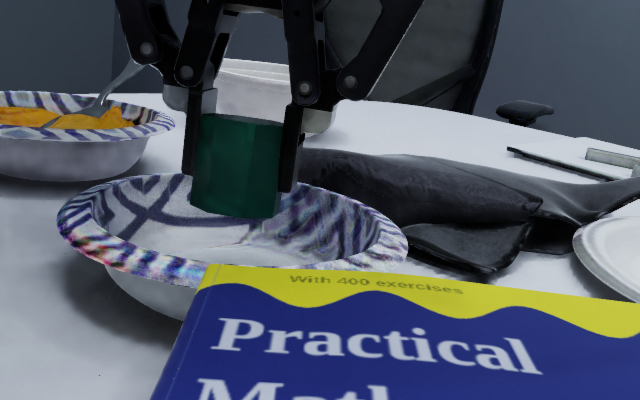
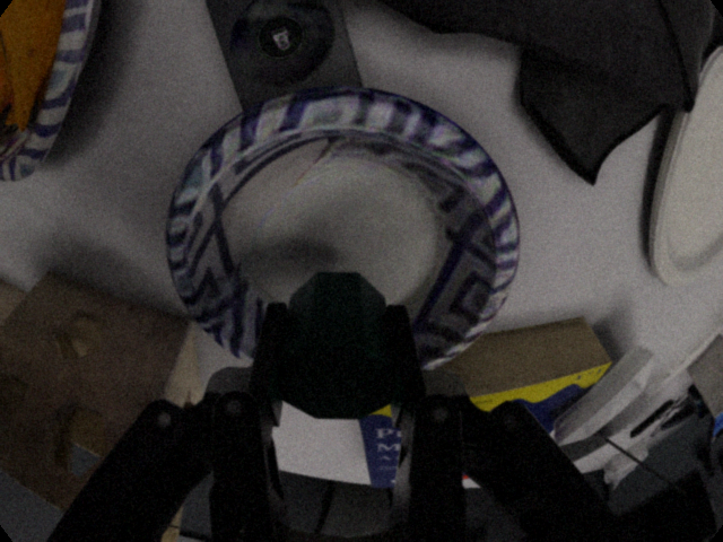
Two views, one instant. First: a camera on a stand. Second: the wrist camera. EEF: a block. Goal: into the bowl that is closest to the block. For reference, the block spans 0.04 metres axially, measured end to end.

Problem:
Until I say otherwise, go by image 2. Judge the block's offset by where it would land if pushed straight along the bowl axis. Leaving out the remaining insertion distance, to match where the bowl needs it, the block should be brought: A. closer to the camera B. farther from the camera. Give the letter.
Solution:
A
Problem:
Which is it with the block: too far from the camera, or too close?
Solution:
Too far from the camera, 6 mm.
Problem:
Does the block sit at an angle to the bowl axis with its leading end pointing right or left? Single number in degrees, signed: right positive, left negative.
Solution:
0
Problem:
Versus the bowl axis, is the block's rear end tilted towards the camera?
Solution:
yes
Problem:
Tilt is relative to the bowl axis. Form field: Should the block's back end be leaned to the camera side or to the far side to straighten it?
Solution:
The back end should be leaned 8° to the far side.
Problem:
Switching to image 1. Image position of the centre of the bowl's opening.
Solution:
(240, 211)
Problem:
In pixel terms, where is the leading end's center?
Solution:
(234, 208)
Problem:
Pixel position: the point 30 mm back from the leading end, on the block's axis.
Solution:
(243, 141)
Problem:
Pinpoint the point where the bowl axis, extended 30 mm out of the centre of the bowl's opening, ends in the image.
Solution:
(246, 147)
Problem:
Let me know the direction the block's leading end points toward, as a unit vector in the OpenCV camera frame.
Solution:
[-0.15, 0.98, 0.16]
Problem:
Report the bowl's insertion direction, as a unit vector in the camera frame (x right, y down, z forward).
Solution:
[-0.13, 0.95, 0.28]
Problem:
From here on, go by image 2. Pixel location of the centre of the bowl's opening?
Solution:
(340, 295)
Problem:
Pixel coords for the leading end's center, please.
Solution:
(337, 311)
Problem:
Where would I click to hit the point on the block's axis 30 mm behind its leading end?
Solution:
(336, 366)
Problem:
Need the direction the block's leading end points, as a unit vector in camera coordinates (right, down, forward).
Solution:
[-0.05, -0.49, 0.87]
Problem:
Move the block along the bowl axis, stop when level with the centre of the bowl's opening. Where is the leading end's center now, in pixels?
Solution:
(337, 306)
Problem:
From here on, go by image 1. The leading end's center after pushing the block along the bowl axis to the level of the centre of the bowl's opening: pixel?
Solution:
(234, 215)
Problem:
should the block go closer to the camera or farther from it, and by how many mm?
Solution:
farther from the camera, 6 mm
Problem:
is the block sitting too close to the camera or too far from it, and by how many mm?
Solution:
too close to the camera, 6 mm
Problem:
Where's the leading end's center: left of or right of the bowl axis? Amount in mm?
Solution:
left, 2 mm
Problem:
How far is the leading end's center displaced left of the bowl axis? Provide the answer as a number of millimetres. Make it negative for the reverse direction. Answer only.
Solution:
2
